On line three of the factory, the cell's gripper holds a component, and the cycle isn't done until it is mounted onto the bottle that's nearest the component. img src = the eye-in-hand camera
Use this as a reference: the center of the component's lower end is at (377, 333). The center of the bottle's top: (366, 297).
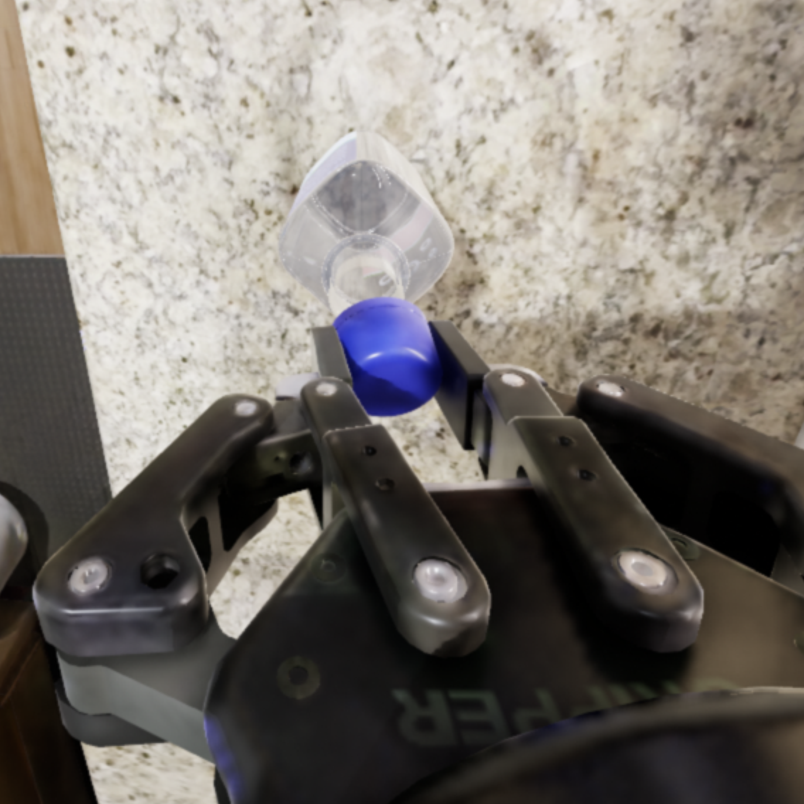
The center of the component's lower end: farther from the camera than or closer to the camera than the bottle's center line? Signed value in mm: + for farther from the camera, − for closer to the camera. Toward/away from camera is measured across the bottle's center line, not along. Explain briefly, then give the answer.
Leading end at (377, 333), bottle at (366, 297)
Gap along the axis ≈ 16.7 mm
Pushed straight on, it lands at (375, 311)
Its miss has a component of 14.0 px farther from the camera
Scale that way ≈ 2.71 px/mm
Offset = 14.0 / 2.71 = 5.2 mm
So: 5.2
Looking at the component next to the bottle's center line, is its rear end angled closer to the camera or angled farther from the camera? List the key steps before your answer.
If it were straight, the component would be seen about 27° from end-on
It's seen about 46° from end-on
Its rear end leans 46 - 27 = 19° farther from the camera, so its leading end points closer to the camera
So: farther
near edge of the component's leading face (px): (377, 296)
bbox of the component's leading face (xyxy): [328, 296, 426, 366]
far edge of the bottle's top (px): (368, 331)
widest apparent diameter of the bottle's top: 76 px
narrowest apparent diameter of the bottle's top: 68 px
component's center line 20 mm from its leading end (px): (390, 383)
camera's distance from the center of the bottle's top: 18.6 cm
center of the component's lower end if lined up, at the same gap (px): (366, 318)
